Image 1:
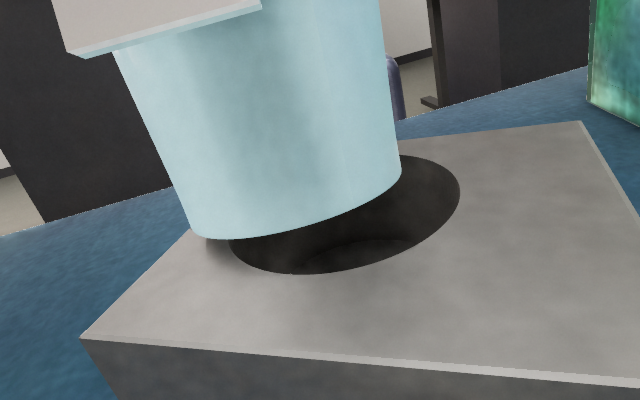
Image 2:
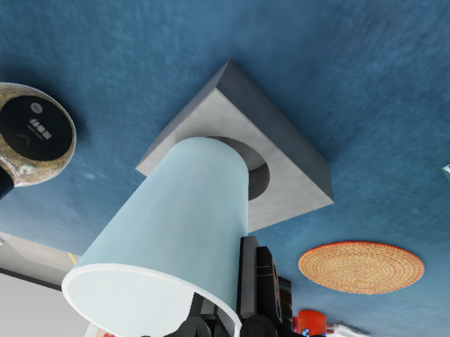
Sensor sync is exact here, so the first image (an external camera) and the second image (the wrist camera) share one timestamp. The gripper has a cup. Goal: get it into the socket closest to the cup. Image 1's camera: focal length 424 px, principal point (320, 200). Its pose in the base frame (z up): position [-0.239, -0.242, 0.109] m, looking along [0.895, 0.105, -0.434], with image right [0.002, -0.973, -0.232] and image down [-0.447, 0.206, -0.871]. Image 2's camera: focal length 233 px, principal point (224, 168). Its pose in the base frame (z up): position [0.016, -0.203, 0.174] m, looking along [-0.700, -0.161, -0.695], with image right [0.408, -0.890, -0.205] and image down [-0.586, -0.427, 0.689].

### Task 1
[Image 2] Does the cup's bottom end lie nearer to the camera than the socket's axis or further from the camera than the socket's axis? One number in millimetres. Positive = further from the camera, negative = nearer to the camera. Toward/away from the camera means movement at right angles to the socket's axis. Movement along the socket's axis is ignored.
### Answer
-0.5

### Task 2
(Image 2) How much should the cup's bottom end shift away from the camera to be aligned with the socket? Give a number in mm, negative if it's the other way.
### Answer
0.5

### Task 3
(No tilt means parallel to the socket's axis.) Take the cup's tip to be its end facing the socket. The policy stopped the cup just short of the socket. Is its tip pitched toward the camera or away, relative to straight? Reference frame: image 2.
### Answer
Its tip is pitched away from the camera.

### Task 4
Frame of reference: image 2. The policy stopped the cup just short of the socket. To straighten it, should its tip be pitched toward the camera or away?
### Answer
Its tip should be pitched toward the camera.

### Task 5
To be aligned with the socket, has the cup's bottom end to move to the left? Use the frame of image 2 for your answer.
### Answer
No

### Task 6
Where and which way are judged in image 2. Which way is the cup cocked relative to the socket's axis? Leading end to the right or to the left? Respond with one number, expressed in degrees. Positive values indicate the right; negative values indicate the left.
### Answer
0
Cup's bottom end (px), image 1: (296, 192)
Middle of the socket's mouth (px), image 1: (339, 201)
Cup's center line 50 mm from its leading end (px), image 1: (248, 26)
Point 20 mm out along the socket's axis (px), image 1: (325, 144)
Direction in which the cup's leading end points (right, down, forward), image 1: [0.25, 0.92, 0.29]
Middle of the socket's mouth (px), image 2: (222, 173)
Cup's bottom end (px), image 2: (205, 175)
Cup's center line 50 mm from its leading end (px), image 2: (187, 224)
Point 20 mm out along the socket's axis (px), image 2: (217, 192)
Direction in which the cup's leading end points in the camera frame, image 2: [0.16, -0.58, 0.80]
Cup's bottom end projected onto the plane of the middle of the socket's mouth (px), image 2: (208, 168)
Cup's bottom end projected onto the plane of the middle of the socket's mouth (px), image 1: (301, 212)
